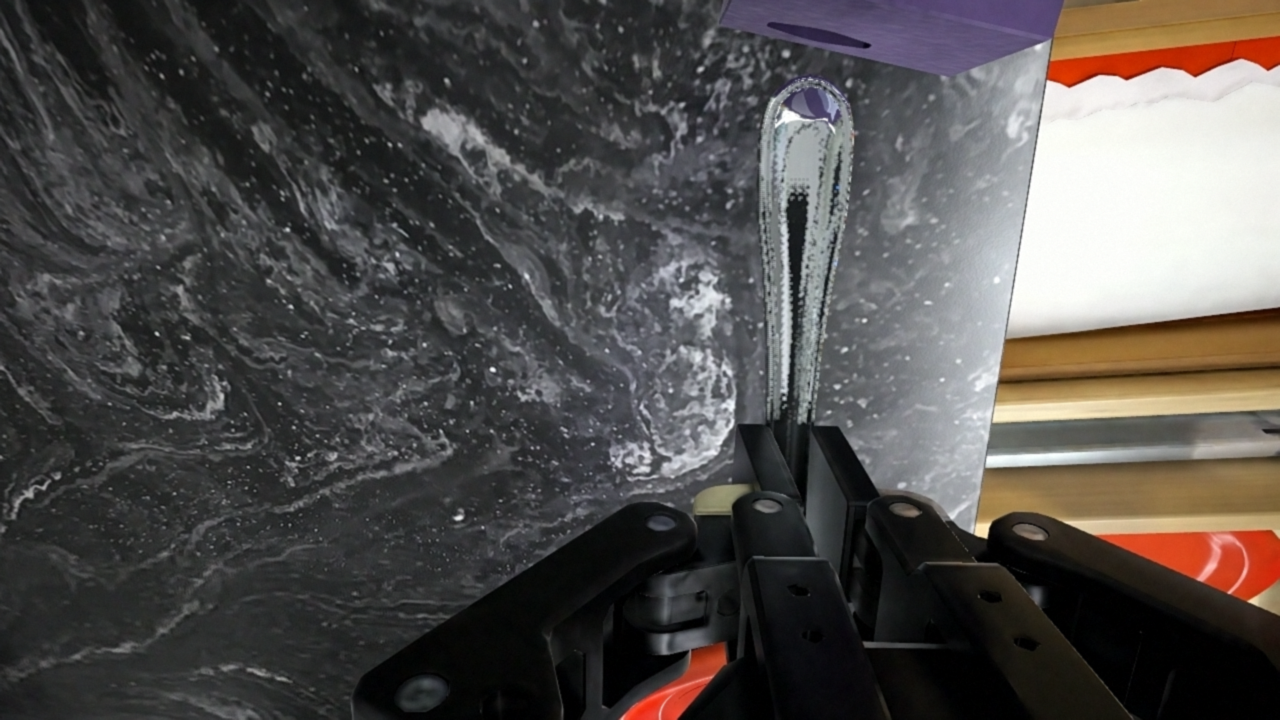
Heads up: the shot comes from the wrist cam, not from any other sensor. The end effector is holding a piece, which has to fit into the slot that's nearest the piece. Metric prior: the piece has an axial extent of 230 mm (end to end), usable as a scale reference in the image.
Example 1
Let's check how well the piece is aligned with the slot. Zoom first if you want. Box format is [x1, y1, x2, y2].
[590, 0, 1120, 530]
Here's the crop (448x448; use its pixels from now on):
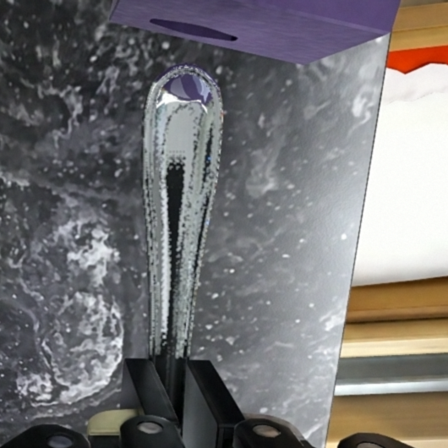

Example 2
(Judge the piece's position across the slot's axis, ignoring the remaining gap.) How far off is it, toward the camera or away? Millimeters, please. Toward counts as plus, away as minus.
+1.6 mm

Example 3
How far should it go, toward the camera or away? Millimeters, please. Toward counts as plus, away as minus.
-1.6 mm

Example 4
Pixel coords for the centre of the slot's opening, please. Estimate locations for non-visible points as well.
(193, 30)

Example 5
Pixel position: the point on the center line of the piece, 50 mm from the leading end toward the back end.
(175, 265)

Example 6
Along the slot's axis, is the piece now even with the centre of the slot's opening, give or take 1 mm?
No

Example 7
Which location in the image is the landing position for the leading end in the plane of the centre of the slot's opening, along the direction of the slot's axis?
(193, 28)

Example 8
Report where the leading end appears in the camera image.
(185, 63)

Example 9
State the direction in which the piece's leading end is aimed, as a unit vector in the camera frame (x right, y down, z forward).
[0.02, -0.99, -0.13]

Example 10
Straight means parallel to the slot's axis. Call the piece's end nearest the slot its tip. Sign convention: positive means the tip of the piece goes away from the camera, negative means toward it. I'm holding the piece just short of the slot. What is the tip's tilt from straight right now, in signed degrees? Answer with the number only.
4

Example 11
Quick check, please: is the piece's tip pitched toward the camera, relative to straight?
No

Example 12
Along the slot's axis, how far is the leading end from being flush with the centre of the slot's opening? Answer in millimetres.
8.4 mm

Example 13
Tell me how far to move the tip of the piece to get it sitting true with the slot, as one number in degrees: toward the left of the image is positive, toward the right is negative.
-11°

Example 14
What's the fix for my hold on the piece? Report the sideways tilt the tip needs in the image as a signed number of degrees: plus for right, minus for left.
11°
